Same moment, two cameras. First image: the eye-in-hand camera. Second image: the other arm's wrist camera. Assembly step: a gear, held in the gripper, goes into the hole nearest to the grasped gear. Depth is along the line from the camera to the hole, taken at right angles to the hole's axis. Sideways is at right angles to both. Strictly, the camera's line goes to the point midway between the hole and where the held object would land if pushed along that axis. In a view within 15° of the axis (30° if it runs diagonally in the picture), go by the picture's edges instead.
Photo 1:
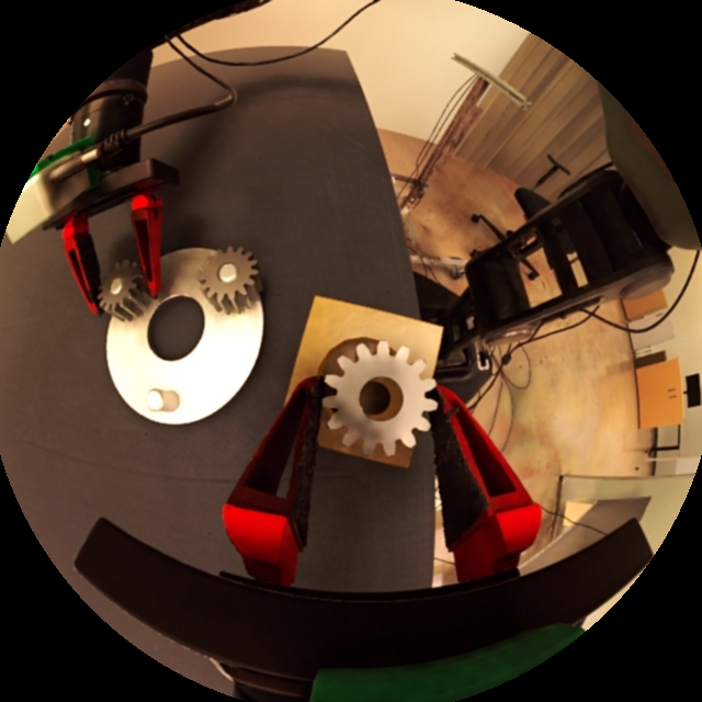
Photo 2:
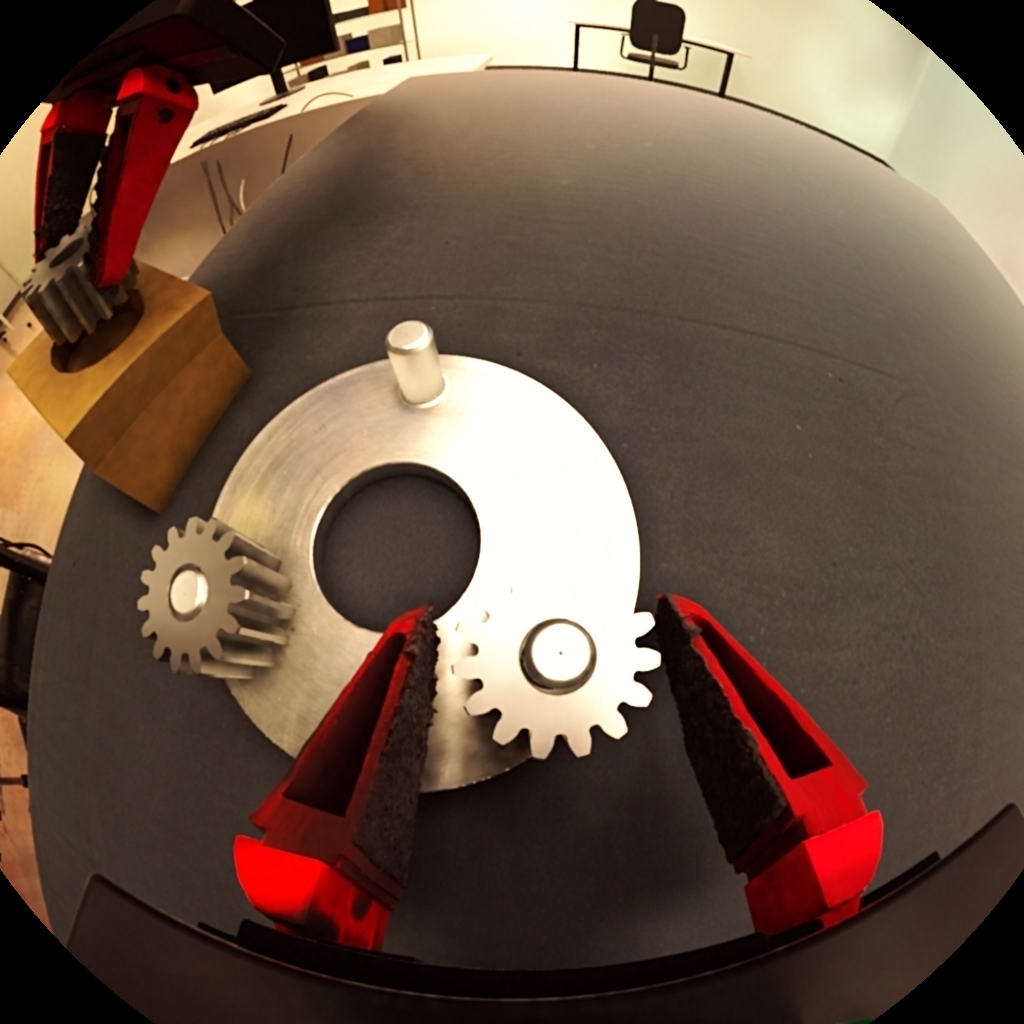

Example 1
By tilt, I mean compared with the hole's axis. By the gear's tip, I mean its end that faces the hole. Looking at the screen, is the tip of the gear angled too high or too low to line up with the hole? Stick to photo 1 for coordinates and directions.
Too low
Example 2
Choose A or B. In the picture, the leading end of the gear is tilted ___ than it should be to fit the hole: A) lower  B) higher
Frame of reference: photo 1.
A
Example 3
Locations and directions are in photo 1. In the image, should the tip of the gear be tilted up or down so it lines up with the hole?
up
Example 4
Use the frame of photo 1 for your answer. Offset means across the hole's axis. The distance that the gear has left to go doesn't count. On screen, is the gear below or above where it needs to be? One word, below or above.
below
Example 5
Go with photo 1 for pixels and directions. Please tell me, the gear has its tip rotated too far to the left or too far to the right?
Too far to the left.
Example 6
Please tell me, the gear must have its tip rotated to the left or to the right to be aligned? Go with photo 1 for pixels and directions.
To the right.
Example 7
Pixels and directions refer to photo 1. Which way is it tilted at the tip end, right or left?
left
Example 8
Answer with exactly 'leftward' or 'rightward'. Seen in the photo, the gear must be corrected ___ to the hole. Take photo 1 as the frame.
leftward
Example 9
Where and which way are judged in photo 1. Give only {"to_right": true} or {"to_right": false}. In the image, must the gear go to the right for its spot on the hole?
{"to_right": false}
